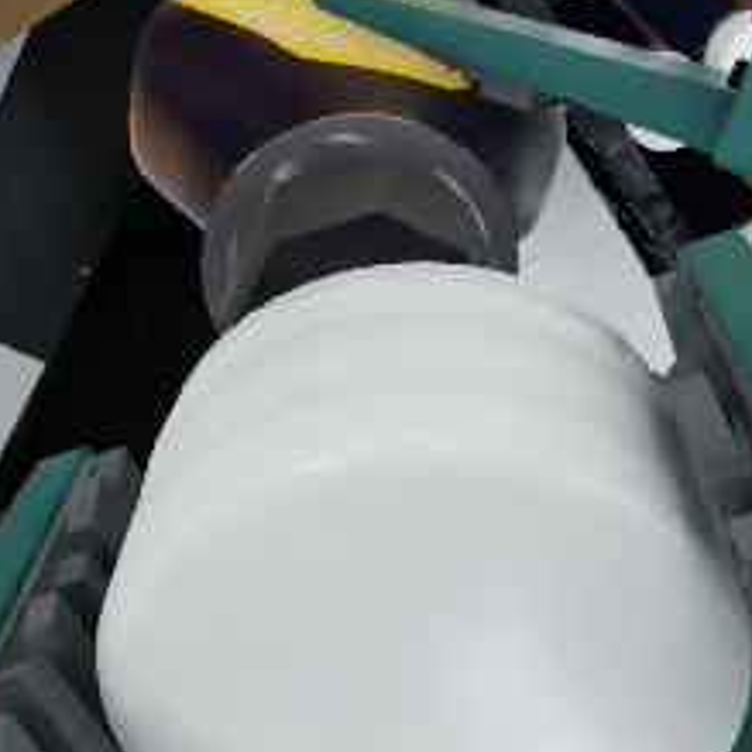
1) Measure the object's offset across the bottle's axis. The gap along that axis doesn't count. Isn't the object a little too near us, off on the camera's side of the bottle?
Yes
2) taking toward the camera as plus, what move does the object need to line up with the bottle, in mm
-5.7 mm
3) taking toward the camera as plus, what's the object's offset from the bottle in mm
+5.7 mm
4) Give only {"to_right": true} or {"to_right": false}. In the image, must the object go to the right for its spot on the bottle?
{"to_right": false}
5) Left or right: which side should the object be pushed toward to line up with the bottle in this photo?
left
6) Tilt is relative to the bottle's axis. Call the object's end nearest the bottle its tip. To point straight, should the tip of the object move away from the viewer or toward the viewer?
away
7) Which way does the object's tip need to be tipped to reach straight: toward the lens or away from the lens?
Away from the lens, by 2°.
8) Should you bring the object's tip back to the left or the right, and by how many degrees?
The left, 6°
